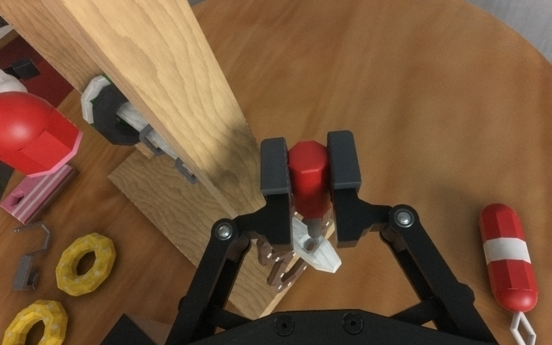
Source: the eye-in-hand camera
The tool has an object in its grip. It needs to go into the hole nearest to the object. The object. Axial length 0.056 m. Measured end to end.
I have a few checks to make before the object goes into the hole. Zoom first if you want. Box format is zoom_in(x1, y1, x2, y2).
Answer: zoom_in(270, 190, 370, 290)
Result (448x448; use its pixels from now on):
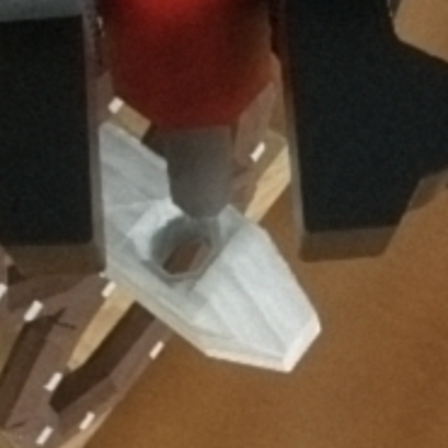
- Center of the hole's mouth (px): (177, 238)
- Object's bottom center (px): (203, 206)
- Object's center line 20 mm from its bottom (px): (193, 105)
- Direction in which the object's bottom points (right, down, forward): [0.14, 0.60, 0.79]
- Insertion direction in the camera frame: [0.24, 0.52, 0.82]
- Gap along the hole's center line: 17.2 mm
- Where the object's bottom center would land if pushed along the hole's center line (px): (226, 263)

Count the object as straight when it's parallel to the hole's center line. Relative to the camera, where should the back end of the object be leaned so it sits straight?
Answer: Toward the camera

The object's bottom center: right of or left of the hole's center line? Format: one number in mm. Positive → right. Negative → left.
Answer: 3.7

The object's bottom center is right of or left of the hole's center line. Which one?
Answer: Right

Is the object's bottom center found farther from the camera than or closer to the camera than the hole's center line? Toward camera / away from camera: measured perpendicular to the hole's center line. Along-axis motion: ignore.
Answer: Closer

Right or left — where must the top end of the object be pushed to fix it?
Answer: It must be pushed to the left.

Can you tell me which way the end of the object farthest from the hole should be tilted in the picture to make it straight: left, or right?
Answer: Left
